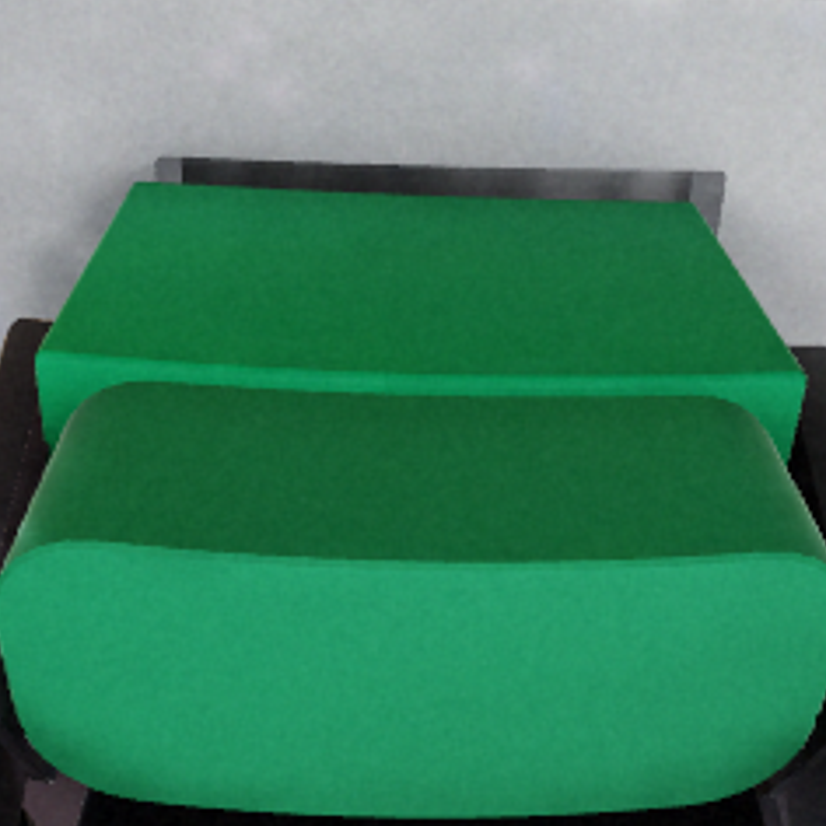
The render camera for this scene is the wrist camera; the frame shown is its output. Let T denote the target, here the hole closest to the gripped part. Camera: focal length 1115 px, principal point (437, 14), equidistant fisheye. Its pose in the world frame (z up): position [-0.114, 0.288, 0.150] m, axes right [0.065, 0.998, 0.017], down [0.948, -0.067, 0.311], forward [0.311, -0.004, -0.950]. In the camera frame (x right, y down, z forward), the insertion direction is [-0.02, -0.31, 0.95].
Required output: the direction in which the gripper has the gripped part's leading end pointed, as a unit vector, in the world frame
[0.09, -0.03, -1.00]
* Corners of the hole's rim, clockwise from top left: (154, 155), (728, 170), (687, 404), (174, 394)

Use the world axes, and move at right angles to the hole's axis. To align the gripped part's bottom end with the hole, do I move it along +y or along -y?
+y
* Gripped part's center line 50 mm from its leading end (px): (422, 630)
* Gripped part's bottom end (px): (410, 319)
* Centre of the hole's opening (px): (437, 294)
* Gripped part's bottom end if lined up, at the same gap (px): (438, 324)
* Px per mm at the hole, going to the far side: 7.0
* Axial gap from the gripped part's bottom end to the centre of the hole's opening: 6.5 mm

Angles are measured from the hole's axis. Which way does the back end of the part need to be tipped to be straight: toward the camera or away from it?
The back end needs to be tipped away from the camera.

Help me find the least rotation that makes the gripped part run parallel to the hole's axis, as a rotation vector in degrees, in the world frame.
[2, 5, 0]

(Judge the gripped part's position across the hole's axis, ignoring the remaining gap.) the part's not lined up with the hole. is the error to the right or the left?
to the left

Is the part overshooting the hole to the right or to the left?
left
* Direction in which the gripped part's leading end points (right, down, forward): [-0.04, -0.23, 0.97]
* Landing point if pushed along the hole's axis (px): (410, 289)
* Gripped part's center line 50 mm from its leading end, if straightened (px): (408, 667)

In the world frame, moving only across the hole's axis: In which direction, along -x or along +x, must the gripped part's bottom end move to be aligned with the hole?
+x

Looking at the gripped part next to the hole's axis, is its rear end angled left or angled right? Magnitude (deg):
Right, 1 degree
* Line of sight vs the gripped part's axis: 29 degrees

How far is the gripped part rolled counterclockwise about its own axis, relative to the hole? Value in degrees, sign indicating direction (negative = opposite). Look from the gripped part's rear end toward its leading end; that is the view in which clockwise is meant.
-1

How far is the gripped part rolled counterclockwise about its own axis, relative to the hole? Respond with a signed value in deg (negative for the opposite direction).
-1

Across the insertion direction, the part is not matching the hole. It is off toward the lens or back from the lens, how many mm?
Toward the lens, 0.8 mm.
